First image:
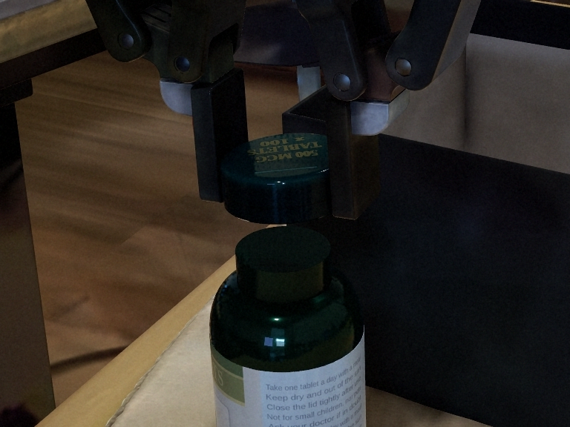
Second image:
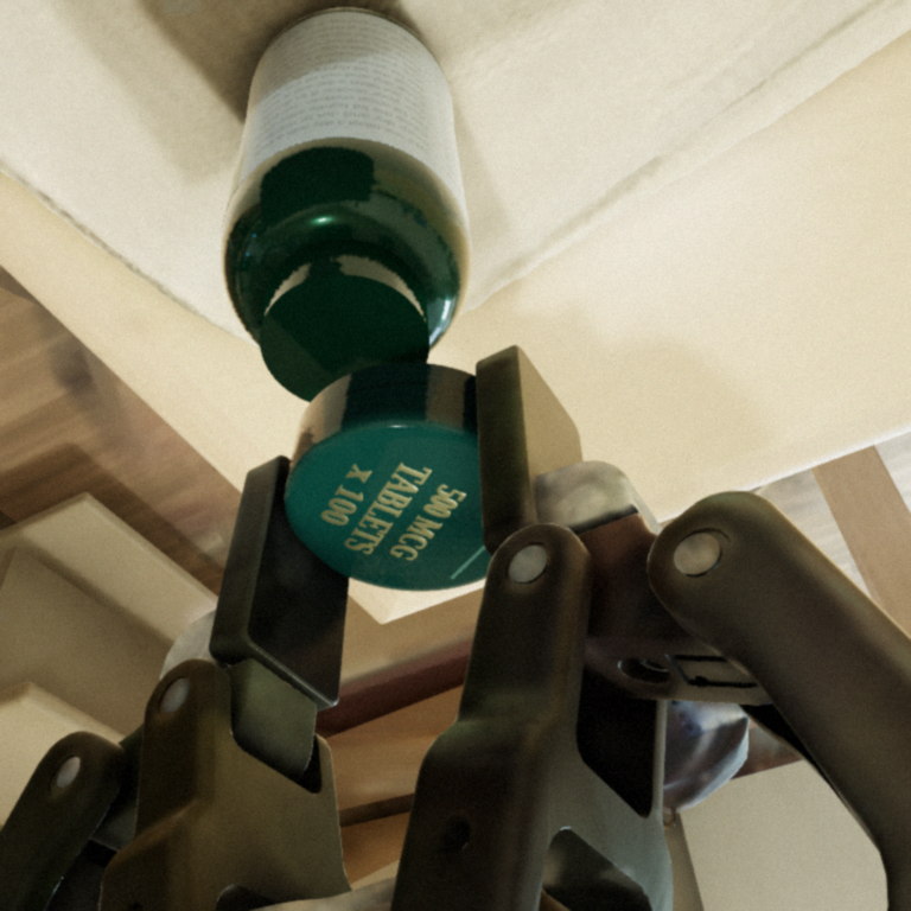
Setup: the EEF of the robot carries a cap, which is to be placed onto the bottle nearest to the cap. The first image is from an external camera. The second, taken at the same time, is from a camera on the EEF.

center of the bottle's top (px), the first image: (283, 248)
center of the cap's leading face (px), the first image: (289, 198)
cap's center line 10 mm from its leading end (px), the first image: (286, 167)
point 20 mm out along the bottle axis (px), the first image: (280, 192)
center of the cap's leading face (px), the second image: (416, 454)
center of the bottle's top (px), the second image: (345, 346)
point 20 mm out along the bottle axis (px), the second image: (343, 421)
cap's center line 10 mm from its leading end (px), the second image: (413, 499)
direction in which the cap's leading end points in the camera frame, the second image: [0.03, -0.71, 0.71]
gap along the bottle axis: 24.2 mm
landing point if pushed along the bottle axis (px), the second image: (411, 362)
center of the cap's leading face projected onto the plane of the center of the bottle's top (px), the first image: (292, 267)
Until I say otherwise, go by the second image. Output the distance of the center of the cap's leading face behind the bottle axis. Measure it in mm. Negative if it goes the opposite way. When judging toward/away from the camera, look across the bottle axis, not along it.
3.7
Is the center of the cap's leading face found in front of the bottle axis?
no
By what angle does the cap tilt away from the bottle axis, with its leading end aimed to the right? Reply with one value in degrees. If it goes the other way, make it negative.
5
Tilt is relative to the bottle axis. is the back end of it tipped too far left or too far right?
left
